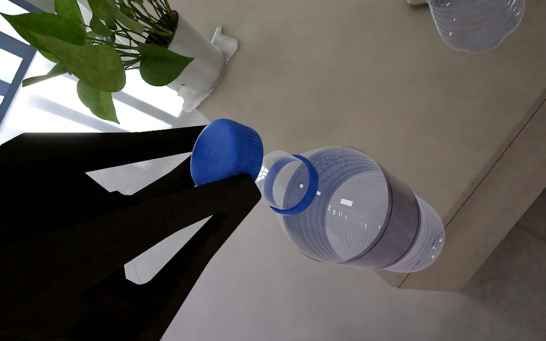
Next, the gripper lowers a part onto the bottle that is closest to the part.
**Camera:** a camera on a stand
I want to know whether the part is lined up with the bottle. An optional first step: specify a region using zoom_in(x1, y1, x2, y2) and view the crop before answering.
zoom_in(170, 110, 310, 250)
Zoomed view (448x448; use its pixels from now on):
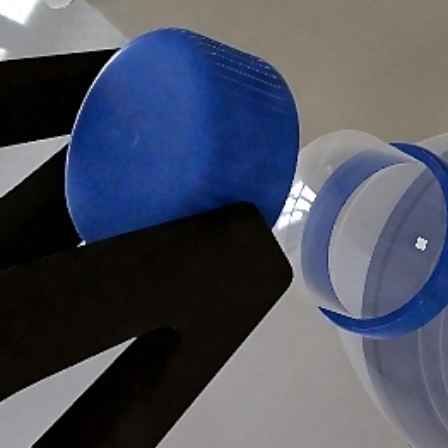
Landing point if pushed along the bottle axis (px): [328, 216]
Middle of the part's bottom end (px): [215, 167]
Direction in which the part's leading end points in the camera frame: [0.67, 0.24, 0.70]
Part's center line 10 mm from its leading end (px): [152, 145]
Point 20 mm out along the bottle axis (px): [230, 172]
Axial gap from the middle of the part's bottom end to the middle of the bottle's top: 23 mm
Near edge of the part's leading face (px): [288, 199]
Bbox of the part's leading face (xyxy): [142, 55, 300, 282]
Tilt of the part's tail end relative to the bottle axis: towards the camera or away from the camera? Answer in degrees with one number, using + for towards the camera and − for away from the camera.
-2
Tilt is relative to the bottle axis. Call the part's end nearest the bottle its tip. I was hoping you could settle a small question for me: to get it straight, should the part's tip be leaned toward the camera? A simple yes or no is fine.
No
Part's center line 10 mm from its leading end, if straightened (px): [155, 141]
